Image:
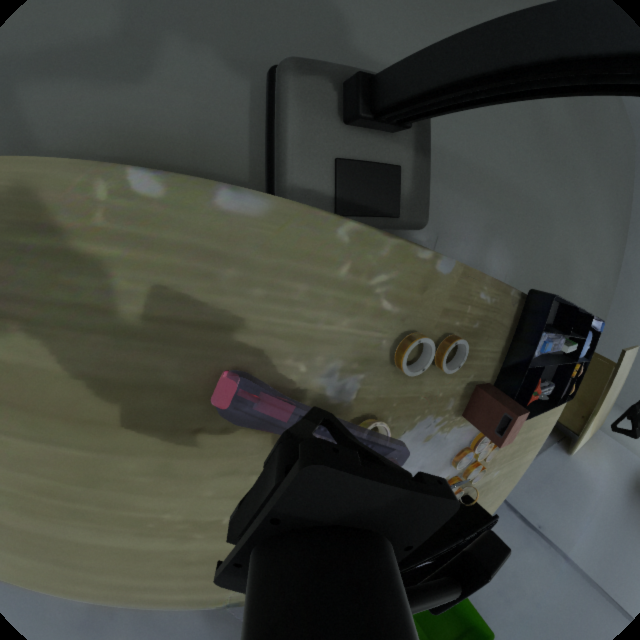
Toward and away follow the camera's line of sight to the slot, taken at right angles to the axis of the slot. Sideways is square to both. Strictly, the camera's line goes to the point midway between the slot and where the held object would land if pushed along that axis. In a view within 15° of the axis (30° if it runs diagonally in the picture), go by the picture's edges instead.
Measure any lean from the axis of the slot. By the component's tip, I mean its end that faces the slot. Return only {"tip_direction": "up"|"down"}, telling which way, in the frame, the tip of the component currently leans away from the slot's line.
{"tip_direction": "down"}
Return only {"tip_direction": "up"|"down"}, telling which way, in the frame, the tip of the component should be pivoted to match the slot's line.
{"tip_direction": "up"}
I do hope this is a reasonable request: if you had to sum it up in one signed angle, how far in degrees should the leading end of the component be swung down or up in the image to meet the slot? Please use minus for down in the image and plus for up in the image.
+25°
